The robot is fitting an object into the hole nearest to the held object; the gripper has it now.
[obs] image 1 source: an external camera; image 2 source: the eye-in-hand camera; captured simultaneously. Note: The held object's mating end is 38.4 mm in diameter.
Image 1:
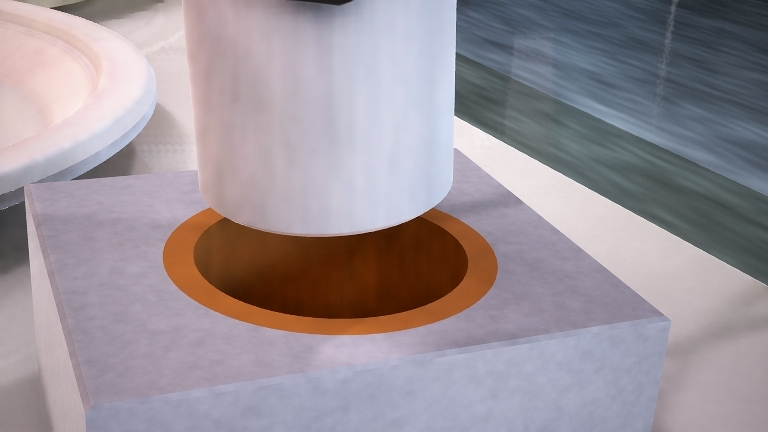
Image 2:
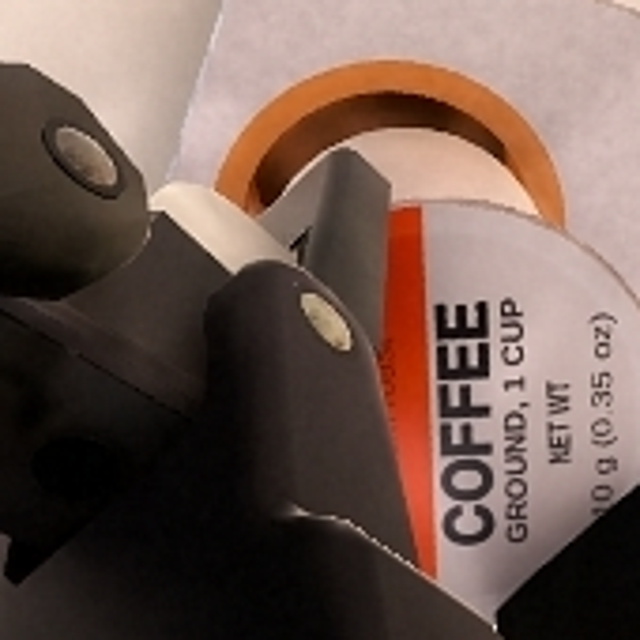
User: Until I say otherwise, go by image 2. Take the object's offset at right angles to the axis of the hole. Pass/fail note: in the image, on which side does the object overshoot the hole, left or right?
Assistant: Right

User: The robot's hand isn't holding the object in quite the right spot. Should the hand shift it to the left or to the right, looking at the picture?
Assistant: It should shift it to the left.

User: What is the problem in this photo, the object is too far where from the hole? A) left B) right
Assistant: B

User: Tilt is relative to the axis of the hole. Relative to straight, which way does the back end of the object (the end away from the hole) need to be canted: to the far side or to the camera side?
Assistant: Far side
